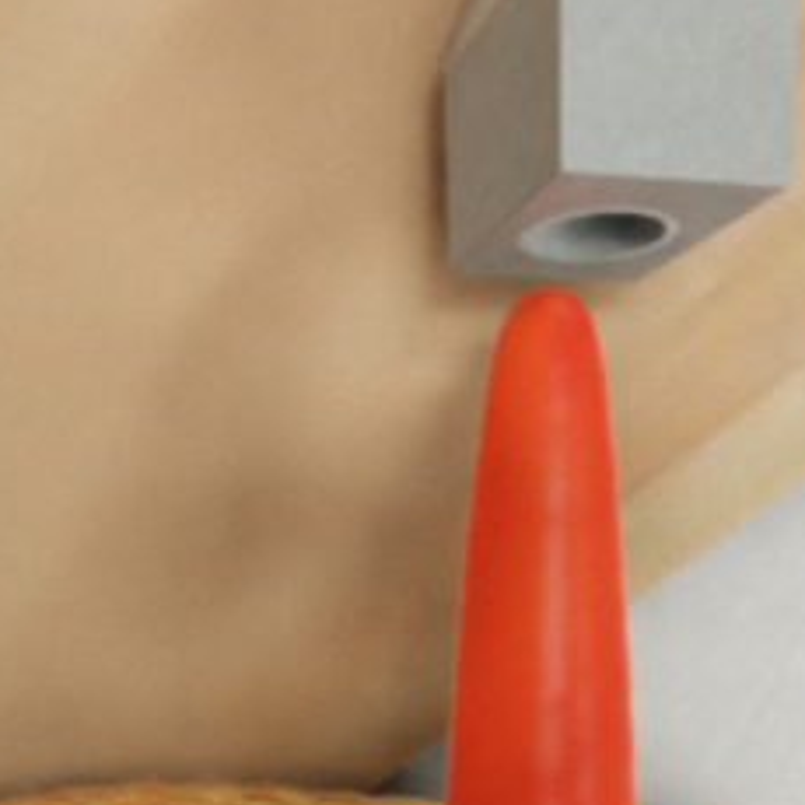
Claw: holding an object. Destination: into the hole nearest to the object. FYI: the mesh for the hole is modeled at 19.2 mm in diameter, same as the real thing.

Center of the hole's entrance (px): (597, 236)
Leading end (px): (547, 288)
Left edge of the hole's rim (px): (530, 242)
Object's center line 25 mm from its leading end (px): (548, 463)
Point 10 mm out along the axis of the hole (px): (597, 309)
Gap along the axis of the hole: 5.8 mm
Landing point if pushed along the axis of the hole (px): (546, 246)
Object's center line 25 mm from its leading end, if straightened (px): (548, 462)
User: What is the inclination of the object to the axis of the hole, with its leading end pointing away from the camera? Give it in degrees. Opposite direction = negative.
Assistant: -7
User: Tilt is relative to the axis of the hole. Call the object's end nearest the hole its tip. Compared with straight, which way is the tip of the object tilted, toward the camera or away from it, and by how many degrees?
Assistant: Toward the camera, 7°
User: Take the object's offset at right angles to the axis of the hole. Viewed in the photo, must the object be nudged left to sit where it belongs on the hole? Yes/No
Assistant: No
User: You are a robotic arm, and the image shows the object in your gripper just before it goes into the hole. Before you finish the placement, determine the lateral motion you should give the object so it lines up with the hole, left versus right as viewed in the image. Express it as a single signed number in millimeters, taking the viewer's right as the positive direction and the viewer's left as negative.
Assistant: +7.3 mm
